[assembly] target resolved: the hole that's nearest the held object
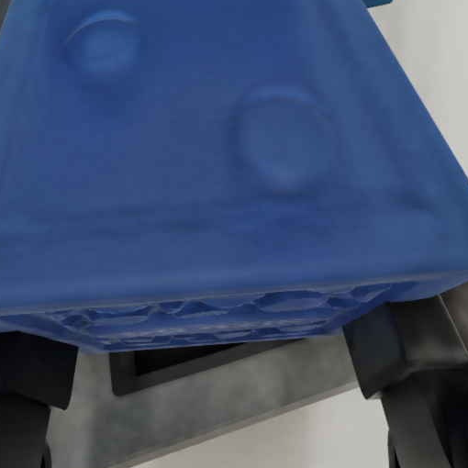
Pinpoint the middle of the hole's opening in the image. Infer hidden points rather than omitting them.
(198, 248)
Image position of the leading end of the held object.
(201, 215)
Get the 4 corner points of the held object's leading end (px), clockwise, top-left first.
(100, 134), (285, 115), (350, 334), (81, 359)
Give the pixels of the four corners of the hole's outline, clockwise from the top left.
(102, 196), (249, 155), (325, 317), (123, 383)
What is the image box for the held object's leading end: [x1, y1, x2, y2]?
[81, 115, 350, 359]
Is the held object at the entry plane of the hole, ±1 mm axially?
no
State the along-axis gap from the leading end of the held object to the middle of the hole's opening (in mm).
29
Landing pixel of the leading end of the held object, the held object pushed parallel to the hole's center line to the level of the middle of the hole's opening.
(208, 261)
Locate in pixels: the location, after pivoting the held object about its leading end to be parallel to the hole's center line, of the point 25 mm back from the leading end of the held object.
(192, 154)
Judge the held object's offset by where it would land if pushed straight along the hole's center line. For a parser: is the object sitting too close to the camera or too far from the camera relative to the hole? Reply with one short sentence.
It is too close to the camera.
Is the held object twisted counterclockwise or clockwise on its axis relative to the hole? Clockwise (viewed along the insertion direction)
clockwise
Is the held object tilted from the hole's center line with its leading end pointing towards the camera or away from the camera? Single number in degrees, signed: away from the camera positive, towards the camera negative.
+6
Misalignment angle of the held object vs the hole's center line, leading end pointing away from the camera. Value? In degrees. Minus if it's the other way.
+6
